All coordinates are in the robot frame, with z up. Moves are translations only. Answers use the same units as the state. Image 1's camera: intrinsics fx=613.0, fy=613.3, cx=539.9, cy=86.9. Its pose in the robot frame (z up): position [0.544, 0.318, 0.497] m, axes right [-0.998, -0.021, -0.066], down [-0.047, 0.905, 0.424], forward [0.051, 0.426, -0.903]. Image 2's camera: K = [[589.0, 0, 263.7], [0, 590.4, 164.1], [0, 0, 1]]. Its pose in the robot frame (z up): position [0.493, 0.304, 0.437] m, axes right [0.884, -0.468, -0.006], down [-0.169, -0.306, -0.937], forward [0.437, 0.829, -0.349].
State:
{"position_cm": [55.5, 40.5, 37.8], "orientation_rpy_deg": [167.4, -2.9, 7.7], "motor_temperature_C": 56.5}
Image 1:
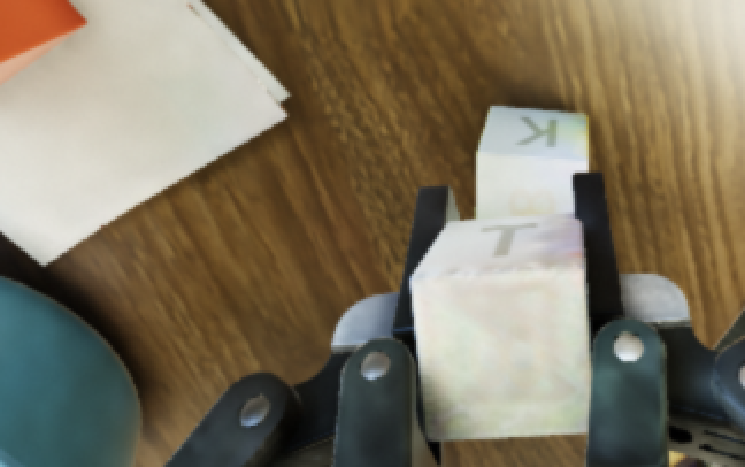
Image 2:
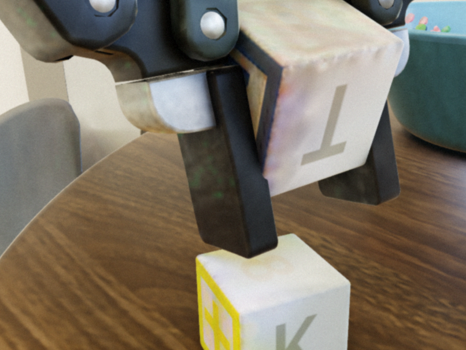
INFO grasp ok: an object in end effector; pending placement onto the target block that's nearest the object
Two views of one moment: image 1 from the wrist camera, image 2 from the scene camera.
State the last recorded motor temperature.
56.5 C

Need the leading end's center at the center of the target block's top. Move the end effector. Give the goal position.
[55.5, 40.9, 34.4]

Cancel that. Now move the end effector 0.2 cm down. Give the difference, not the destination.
[0.0, 0.0, -0.2]
